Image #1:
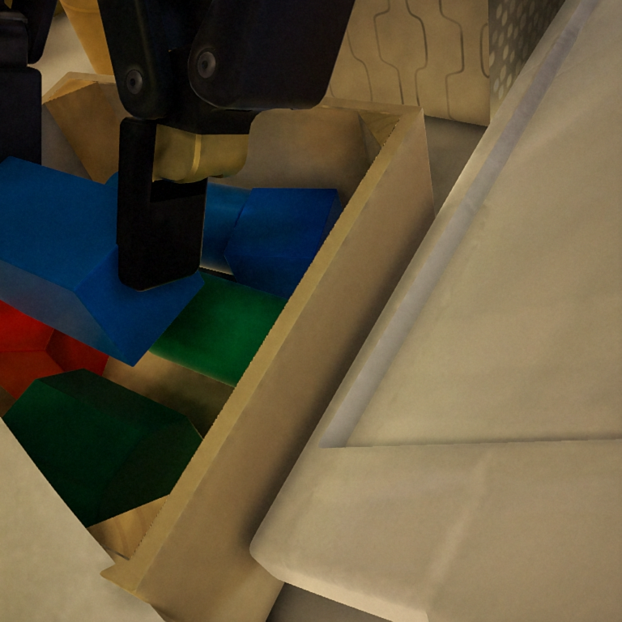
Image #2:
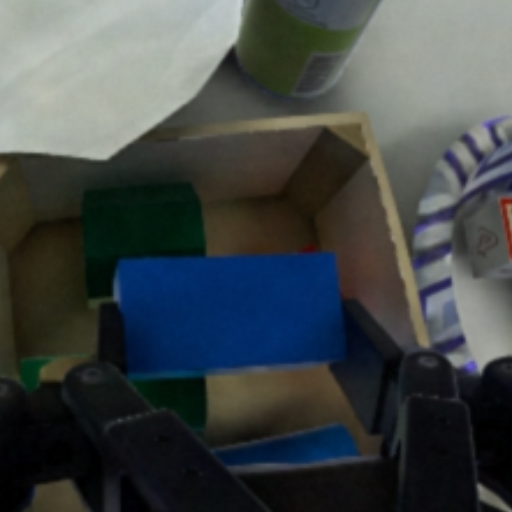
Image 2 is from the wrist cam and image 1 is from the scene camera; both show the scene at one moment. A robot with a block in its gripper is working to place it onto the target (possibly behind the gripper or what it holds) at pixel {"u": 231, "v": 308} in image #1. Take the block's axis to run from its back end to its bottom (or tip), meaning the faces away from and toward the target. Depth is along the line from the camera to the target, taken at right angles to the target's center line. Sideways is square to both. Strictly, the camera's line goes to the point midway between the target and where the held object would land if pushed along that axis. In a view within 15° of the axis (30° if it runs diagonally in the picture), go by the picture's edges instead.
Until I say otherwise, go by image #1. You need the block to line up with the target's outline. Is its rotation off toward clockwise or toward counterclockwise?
It's off toward clockwise.
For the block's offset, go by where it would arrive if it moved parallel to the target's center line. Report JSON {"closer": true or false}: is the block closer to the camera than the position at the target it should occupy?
{"closer": false}
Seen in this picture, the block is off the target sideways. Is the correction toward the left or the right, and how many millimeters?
Toward the right, 28.3 mm
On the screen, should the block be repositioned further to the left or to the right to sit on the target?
It should be repositioned further to the right.
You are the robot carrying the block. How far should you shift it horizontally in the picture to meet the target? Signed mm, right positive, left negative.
+28.3 mm
